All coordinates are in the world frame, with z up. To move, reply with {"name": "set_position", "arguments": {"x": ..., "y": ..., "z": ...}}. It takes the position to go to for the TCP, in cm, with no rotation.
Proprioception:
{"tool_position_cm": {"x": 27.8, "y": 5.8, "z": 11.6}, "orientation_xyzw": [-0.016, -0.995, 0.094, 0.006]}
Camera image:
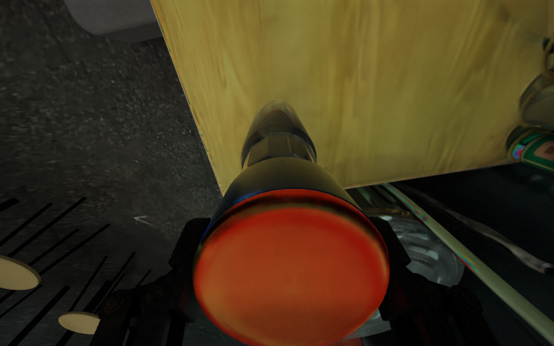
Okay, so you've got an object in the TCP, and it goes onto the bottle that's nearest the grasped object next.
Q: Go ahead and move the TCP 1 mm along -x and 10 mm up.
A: {"name": "set_position", "arguments": {"x": 27.7, "y": 5.8, "z": 12.6}}
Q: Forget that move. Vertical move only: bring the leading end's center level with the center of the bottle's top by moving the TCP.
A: {"name": "set_position", "arguments": {"x": 27.8, "y": 5.8, "z": 8.7}}
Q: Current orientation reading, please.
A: [-0.016, -0.995, 0.094, 0.006]
